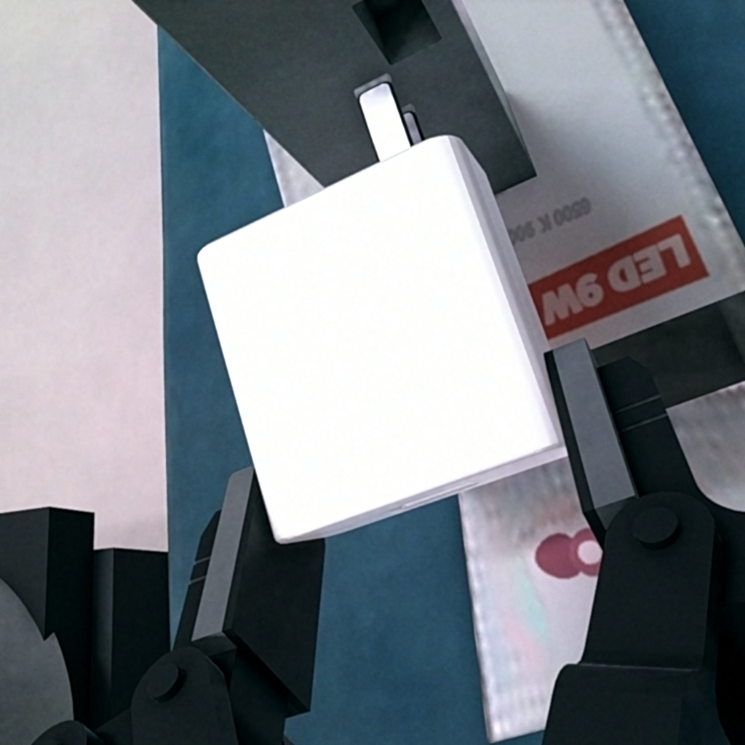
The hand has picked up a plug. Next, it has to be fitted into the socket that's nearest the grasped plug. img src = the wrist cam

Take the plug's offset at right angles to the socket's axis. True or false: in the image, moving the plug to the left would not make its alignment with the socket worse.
False
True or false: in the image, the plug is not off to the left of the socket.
False
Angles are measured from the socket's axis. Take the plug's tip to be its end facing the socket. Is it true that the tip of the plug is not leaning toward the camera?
No
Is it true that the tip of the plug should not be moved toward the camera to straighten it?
Yes
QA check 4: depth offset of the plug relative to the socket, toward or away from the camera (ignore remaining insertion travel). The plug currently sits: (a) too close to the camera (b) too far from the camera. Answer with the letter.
b
